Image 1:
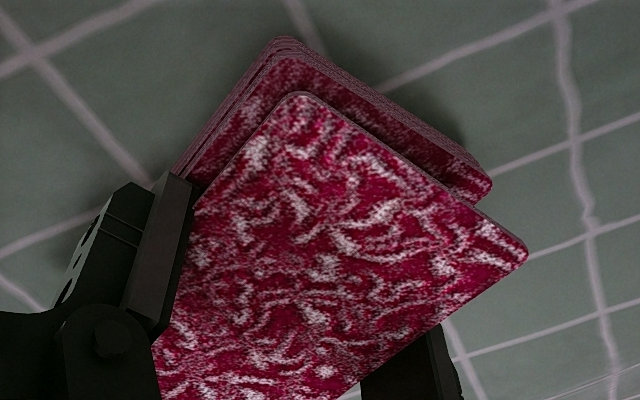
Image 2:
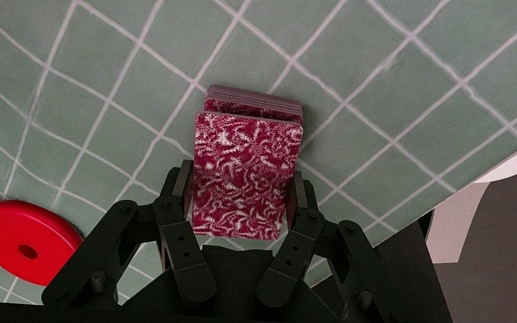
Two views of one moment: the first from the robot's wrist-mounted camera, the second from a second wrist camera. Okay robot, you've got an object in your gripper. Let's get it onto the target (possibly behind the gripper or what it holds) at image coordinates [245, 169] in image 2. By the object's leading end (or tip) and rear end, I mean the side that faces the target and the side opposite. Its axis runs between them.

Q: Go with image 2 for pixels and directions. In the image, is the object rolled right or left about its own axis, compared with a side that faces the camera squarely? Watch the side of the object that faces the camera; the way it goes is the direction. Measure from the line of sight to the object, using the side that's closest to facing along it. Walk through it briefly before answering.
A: Across its leading end, its midline runs from (193, 176) to (289, 186)
Square to the camera, that would run from (193, 177) to (289, 184)
So it's rolled about 2° right
Answer: right

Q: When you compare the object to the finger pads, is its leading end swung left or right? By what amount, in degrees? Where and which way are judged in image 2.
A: Unclear from this view: somewhere between 22° left and 11° right. A closer look or another angle would help.

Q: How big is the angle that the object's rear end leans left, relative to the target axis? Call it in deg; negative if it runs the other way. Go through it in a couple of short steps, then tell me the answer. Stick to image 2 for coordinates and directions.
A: Leading end at (241, 181)
10 mm back along its center line: (240, 191)
If it were straight, that would be at (238, 191)
The difference has a component of 2.5 px right
At about 1.73 px/mm, that's 2.5 / 1.73 = 1.4 mm
Its rear end leans asin(1.4 / 10) = 8° that way, so its leading end points left
Answer: -8

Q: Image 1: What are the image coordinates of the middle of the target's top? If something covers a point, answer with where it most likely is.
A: (275, 257)

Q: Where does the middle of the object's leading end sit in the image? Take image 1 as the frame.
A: (281, 304)

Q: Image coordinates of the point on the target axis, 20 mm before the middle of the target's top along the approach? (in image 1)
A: (284, 329)

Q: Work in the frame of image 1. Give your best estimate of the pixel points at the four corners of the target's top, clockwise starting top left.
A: (285, 45), (500, 181), (269, 384), (66, 328)

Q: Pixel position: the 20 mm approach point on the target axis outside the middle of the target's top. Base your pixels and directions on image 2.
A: (239, 187)

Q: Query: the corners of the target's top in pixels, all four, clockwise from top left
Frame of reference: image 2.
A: (203, 96), (305, 114), (280, 228), (199, 212)

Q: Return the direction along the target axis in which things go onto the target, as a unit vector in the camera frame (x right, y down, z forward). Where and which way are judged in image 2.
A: [0.15, -0.53, 0.84]

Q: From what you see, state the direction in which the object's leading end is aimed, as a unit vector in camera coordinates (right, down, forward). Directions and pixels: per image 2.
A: [0.00, -0.54, 0.84]

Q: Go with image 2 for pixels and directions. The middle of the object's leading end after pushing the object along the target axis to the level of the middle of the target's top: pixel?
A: (245, 168)

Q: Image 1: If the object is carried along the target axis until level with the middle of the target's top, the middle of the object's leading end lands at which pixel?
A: (275, 258)

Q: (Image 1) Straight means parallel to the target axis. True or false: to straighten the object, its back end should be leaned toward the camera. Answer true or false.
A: false

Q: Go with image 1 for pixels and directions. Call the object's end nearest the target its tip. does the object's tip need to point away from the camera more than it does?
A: no
